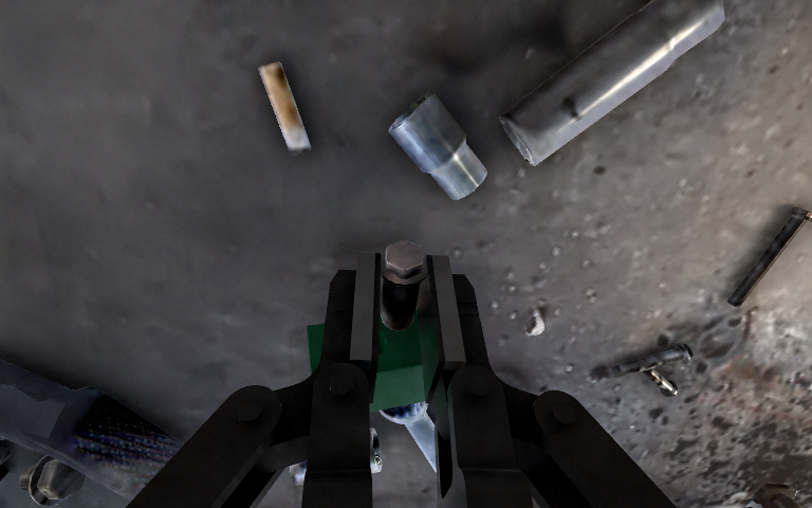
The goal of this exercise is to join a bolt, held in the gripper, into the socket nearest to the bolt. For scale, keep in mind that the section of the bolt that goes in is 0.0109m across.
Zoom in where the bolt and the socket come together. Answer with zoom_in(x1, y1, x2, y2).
zoom_in(320, 230, 490, 400)
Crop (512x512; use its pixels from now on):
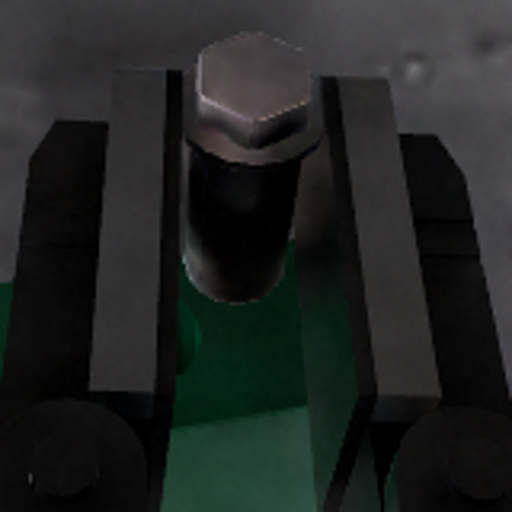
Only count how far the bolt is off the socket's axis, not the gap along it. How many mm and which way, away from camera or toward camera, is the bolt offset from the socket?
2.0 mm away from the camera.
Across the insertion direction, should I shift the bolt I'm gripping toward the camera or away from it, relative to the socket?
I should shift it toward the camera.
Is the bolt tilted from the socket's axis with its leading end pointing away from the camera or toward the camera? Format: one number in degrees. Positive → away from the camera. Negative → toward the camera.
-3
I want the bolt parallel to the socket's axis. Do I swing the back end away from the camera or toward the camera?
toward
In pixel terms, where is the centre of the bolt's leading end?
[234, 262]
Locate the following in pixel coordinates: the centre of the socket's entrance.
[144, 337]
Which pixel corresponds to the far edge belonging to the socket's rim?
[149, 288]
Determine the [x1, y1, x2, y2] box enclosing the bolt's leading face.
[183, 222, 285, 305]
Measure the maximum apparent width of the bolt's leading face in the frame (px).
102 px
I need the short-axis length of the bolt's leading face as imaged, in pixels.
82 px
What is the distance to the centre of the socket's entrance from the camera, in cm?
15.8 cm
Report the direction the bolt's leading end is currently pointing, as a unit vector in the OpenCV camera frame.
[-0.08, 0.68, 0.73]
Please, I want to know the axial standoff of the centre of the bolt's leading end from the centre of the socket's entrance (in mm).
13.9 mm
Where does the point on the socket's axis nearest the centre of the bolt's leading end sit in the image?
[146, 273]
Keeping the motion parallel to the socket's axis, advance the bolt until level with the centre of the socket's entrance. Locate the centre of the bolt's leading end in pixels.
[227, 326]
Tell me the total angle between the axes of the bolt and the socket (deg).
3°
